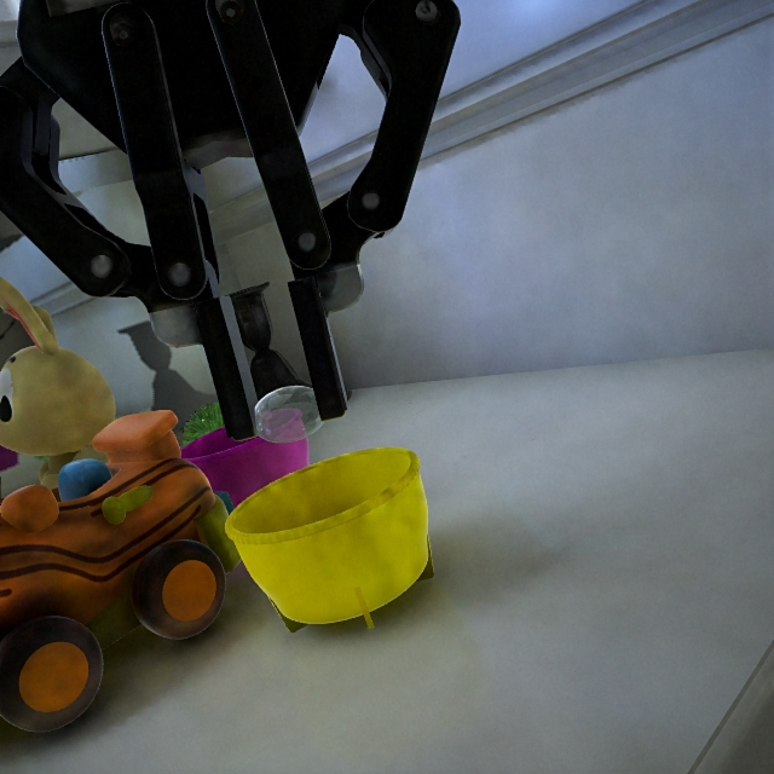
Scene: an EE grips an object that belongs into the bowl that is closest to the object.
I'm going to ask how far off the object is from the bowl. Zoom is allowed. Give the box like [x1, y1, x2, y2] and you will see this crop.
[170, 280, 490, 600]
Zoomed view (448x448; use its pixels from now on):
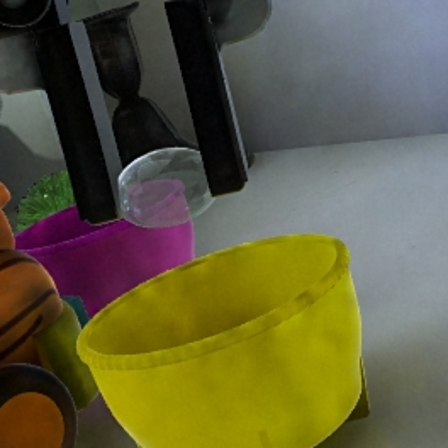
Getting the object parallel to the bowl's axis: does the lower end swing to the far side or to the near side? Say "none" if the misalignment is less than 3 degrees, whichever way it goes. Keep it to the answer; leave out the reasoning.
near side
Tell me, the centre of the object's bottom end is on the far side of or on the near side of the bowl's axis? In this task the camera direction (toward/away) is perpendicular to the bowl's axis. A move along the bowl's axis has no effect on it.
near side
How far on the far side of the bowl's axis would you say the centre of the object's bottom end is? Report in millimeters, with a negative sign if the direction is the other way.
-7
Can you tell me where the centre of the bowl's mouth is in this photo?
[211, 290]
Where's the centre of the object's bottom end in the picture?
[170, 196]
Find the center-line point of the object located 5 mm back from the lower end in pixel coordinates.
[163, 177]
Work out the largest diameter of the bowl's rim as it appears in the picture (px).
265 px
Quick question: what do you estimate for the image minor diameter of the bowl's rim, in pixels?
75 px
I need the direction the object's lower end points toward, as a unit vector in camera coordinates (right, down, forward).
[0.18, 0.78, 0.60]
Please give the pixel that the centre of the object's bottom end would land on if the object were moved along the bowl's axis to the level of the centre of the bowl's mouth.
[208, 302]
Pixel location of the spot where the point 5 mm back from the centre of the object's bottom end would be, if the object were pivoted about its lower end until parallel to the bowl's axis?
[161, 173]
